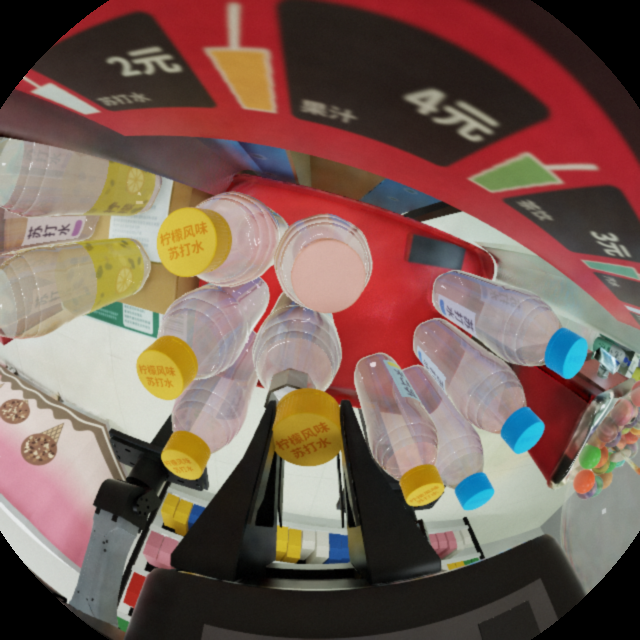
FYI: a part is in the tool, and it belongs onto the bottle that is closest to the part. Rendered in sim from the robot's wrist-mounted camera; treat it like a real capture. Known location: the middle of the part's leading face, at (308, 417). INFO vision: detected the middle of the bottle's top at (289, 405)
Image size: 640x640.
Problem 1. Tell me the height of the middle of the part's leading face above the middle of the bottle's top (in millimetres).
7 mm
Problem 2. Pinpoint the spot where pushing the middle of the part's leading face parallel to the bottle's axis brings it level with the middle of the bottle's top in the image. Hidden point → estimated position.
(308, 407)
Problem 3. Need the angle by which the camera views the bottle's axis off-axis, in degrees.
36.7°
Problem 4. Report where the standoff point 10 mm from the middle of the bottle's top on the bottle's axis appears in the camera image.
(288, 418)
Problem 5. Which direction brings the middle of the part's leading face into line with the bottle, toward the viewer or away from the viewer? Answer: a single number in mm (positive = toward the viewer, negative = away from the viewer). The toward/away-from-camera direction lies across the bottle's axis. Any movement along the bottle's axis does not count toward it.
0
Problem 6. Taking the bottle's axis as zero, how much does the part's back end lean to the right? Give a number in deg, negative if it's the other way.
-1.1
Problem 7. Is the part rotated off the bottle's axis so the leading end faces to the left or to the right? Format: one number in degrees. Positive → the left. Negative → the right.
-1.1
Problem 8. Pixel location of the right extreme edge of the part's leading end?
(341, 419)
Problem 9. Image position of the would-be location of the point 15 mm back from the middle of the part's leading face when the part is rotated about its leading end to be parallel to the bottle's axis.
(307, 438)
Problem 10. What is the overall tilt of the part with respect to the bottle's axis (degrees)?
4.2°
